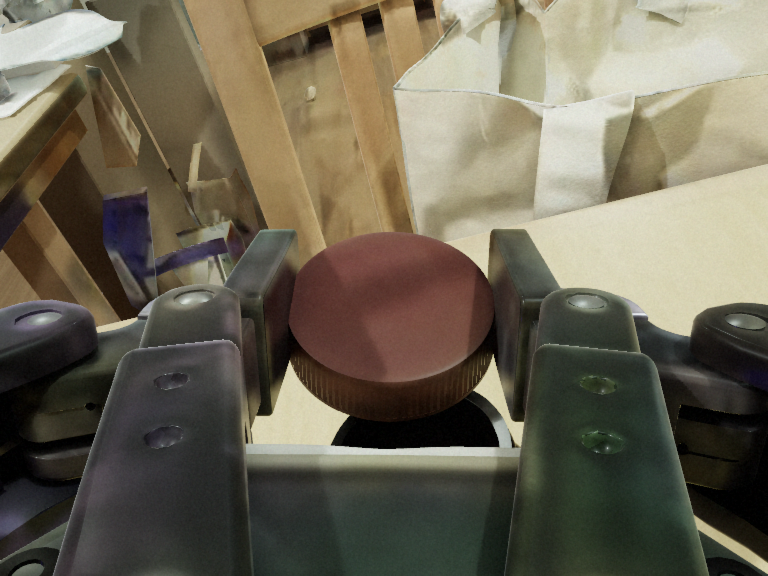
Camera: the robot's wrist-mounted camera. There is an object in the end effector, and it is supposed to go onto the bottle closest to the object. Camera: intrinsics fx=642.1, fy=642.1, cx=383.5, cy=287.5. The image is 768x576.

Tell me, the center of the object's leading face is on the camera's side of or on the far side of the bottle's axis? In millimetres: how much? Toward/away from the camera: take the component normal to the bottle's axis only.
Far side, 22.6 mm

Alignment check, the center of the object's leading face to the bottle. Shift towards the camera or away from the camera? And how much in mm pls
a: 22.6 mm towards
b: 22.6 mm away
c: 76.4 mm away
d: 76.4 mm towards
a

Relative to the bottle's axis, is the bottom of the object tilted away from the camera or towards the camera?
Away

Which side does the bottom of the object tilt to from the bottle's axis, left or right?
Left

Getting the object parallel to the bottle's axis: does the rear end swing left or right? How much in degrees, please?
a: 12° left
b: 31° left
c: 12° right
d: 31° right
a

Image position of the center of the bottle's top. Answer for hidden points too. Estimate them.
[415, 451]

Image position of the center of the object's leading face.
[390, 334]

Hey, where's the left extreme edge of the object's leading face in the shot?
[288, 355]

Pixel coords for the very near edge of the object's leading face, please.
[417, 419]

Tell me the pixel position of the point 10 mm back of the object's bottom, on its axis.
[390, 300]

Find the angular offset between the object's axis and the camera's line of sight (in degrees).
41°

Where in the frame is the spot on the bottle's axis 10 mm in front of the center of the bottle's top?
[403, 417]

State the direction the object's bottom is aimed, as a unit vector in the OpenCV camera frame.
[0.01, 0.71, 0.71]

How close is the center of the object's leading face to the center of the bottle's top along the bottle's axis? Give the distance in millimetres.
8.9 mm

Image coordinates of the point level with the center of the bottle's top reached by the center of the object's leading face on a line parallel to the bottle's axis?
[400, 364]
